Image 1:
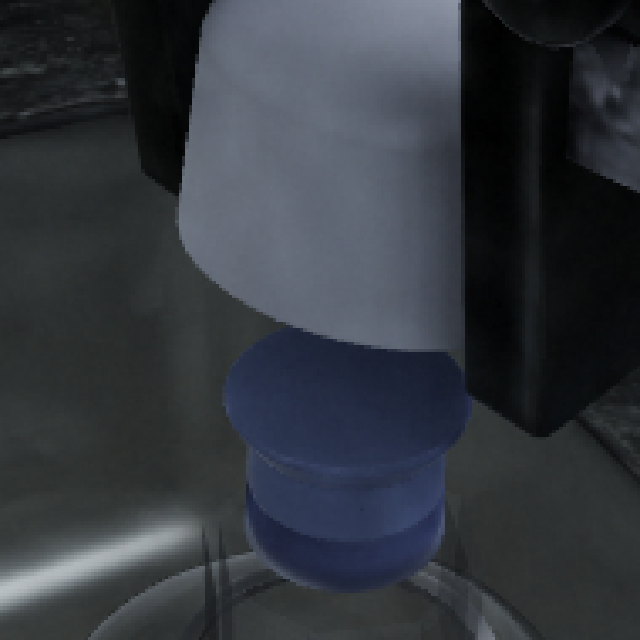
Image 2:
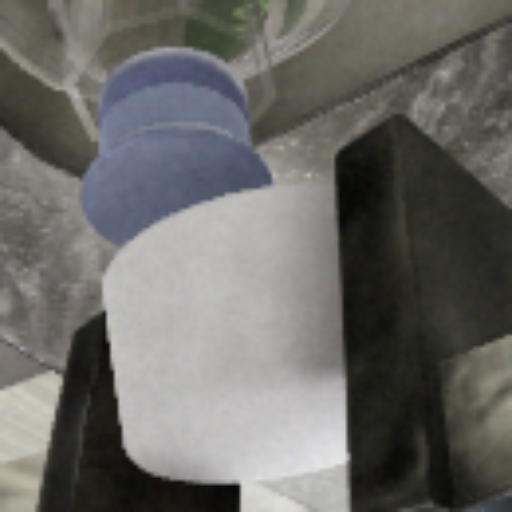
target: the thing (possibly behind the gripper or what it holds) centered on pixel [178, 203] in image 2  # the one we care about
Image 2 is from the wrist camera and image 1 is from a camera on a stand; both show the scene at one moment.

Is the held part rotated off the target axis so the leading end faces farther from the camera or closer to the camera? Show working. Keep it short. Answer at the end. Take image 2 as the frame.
Leading end at x=261, y=272
10 mm back along its center line: x=280, y=362
If it were straight, that would be at x=273, y=357
The difference has a component of 6.7 px farther from the camera
At about 5.04 px/mm, that's 6.7 / 5.04 = 1.3 mm
Its back end leans asin(1.3 / 10) = 7° that way, so its leading end points closer to the camera
So: Closer

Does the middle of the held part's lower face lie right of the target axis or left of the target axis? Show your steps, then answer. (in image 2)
Leading end at x=261, y=272, target at x=178, y=203
Gap along the axis ≈ 8.8 mm
Pushed straight on, it lands at x=252, y=205
Its miss has a component of 73.3 px right
Scale that way ≈ 9.41 px/mm
Offset = 73.3 / 9.41 = 7.8 mm
So: Right

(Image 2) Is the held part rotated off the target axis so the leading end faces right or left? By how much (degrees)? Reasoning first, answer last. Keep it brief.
Leading end at x=261, y=272
10 mm back along its center line: x=280, y=362
If it were straight, that would be at x=273, y=357
The difference has a component of 7.5 px right
At about 10.57 px/mm, that's 7.5 / 10.57 = 0.7 mm
Its back end leans asin(0.7 / 10) = 4° that way, so its leading end points left
So: 4° left

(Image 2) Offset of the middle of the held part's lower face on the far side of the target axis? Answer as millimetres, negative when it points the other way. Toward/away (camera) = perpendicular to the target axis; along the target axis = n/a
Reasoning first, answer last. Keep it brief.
Image 2: leading end at x=261, y=272, target at x=178, y=203
Image 1: leading end at x=371, y=246, target at x=349, y=388
Let g be the gap along the axis, d the offset away from image 2's camera, and s the offset to the right in image 2
s ≈ 7.8 mm
In image 2 it looks 7.5 mm out along the axis: 0.77 g + 0.64 d - 0.03 s = 7.5
In image 1 it looks 1.4 mm across the axis (right is positive): 1.0 d - 0.03 s = 1.4
Solving: g = 8.7 mm, d = 1.6 mm
So: 1.6

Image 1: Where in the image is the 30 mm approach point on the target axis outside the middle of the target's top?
x=360, y=50

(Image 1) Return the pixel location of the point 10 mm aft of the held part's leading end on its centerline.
x=392, y=135

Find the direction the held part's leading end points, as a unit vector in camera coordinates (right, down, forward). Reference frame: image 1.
[-0.21, 0.76, 0.61]

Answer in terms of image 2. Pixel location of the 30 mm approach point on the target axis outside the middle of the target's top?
x=198, y=468

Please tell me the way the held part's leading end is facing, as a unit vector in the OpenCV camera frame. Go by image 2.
[-0.19, -0.75, 0.63]

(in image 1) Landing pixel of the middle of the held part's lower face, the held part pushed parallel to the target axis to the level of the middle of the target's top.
x=367, y=333

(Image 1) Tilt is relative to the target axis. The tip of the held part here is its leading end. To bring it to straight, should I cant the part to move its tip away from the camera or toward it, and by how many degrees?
Tip away from the camera, 4°

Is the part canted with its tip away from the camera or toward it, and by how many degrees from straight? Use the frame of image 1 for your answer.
Tip toward the camera, 4°

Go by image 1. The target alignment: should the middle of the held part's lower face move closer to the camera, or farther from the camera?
Closer
